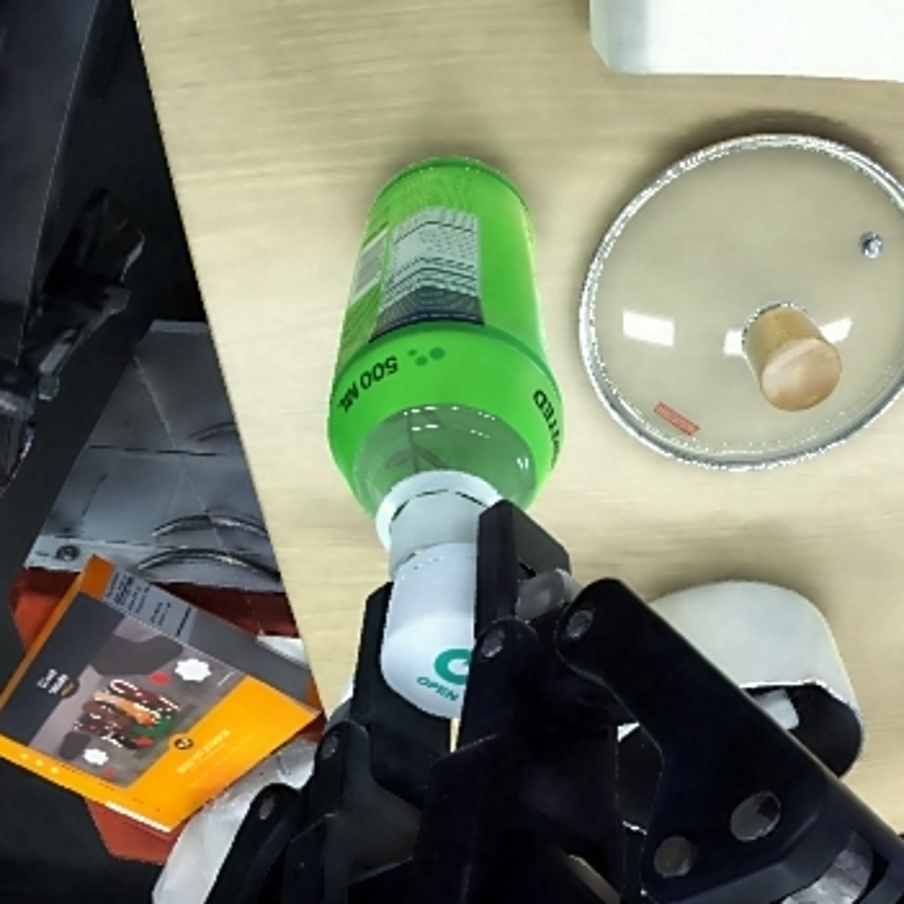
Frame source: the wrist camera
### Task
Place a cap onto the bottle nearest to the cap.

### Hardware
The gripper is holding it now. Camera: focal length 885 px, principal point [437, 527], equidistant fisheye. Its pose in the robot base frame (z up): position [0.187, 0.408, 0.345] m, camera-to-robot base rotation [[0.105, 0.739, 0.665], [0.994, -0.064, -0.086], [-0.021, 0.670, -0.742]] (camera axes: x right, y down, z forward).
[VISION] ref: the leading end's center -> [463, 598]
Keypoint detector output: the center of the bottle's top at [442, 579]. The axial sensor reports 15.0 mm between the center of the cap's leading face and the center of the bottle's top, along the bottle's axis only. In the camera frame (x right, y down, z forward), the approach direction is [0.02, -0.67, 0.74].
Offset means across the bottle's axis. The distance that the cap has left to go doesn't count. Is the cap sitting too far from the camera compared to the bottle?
No

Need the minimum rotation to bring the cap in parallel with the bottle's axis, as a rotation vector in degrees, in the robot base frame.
[-4, 5, 0]

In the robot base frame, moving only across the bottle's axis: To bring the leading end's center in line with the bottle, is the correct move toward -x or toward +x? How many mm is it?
9.3 mm +x

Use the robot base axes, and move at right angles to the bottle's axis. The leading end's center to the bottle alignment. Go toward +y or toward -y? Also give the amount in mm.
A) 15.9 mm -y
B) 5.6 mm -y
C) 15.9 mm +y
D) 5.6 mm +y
B

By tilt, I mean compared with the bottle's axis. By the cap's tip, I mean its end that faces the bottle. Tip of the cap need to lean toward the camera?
Yes

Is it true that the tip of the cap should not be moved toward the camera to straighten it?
No

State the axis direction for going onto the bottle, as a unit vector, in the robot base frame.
[0.00, 0.00, -1.00]

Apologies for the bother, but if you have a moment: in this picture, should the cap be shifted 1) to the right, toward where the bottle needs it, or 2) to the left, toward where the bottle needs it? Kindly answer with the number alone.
2

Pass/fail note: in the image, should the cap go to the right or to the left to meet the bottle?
To the left

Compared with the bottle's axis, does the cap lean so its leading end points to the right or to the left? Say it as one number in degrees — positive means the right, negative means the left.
4

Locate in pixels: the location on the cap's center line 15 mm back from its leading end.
[458, 649]

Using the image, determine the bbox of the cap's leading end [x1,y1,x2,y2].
[392, 541, 535, 648]

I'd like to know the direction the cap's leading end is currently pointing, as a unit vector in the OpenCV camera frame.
[0.09, -0.61, 0.79]

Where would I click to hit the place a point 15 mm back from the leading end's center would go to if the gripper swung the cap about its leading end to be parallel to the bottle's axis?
[463, 653]

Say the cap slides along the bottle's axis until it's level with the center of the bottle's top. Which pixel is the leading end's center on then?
[463, 548]

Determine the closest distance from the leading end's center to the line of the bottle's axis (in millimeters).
10.8
